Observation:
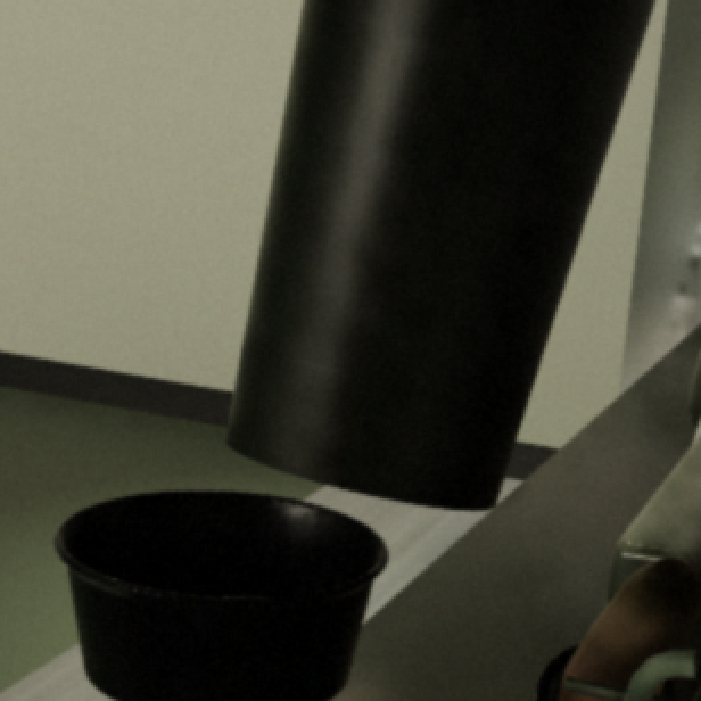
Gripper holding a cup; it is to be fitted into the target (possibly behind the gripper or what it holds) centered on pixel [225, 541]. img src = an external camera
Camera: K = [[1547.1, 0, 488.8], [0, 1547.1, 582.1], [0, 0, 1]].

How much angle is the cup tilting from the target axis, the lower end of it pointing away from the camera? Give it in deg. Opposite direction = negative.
-9

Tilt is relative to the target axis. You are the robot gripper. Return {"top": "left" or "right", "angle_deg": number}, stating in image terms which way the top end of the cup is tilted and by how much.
{"top": "right", "angle_deg": 10}

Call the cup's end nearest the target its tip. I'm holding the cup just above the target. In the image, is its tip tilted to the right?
No

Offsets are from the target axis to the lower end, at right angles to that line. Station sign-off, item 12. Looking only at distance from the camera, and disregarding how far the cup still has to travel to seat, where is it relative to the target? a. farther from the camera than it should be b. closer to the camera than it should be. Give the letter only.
b

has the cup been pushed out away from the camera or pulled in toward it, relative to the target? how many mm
pulled in toward the camera, 5 mm

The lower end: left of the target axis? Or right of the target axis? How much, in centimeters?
right, 3.4 cm

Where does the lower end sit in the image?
(361, 473)

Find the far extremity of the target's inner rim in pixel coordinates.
(233, 493)

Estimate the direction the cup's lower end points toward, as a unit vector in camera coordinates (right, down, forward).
[-0.24, 0.95, 0.18]

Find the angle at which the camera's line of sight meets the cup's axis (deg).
82°

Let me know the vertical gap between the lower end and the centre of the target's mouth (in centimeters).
2.2 cm

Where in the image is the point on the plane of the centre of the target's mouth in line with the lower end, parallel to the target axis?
(356, 554)
